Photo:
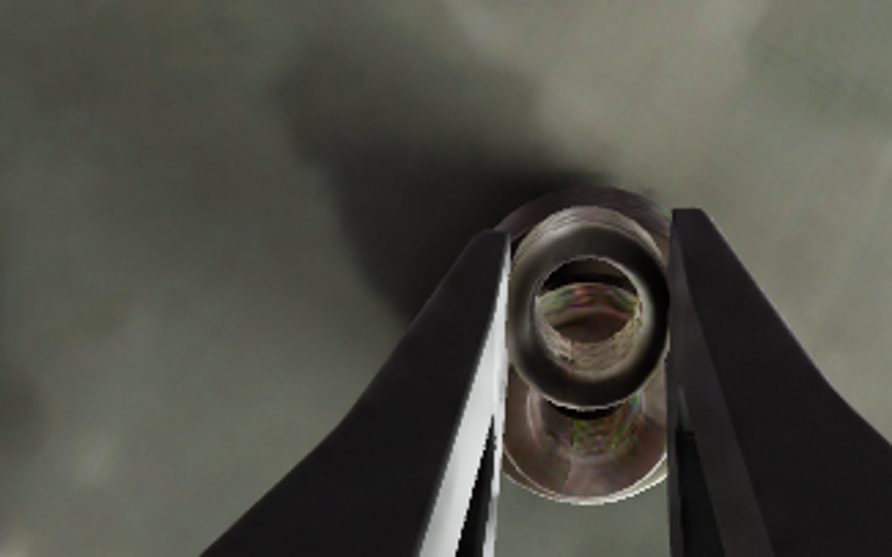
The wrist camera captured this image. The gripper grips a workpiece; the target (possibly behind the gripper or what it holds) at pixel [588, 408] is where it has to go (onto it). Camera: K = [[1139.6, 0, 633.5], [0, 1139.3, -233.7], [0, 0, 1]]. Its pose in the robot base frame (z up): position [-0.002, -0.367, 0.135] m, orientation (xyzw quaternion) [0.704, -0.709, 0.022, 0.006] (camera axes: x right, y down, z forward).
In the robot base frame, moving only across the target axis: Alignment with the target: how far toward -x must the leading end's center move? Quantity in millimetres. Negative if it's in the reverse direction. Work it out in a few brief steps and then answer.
Move to the right ≈ 0.0 mm, along [-0.01, -1.00, 0.00]
Move further from the camera ≈ 12.9 mm, along [-1.00, 0.01, 0.00]
x: 0.0 × -0.01 + 12.9 × -1.0 = -12.9 mm
Answer: 12.9
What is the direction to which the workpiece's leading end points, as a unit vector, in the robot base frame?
[-0.14, 0.00, -0.99]
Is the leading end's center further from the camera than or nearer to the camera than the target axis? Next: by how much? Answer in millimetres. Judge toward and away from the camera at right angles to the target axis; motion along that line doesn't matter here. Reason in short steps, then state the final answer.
Leading end at (587, 289), target at (588, 408)
Gap along the axis ≈ 2.5 mm
Pushed straight on, it lands at (588, 278)
Its miss has a component of 130.1 px nearer to the camera
Scale that way ≈ 10.09 px/mm
Offset = 130.1 / 10.09 = 12.9 mm
Answer: Nearer, 12.9 mm
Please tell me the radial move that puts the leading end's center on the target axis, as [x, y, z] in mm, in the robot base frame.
[-12.9, 0.1, 0.0]
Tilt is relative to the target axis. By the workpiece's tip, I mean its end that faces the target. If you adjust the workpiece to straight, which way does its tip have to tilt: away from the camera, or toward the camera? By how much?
Toward the camera, 8 degrees
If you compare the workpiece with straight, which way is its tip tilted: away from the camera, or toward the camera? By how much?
Away from the camera, 8 degrees
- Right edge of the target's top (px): (683, 406)
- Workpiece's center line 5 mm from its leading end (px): (588, 304)
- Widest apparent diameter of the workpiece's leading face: 173 px
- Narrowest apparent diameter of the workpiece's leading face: 162 px
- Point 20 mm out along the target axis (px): (587, 539)
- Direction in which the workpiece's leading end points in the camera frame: [-0.04, 0.16, 0.99]
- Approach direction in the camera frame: [-0.04, 0.02, 1.00]
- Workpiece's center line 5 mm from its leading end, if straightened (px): (587, 312)
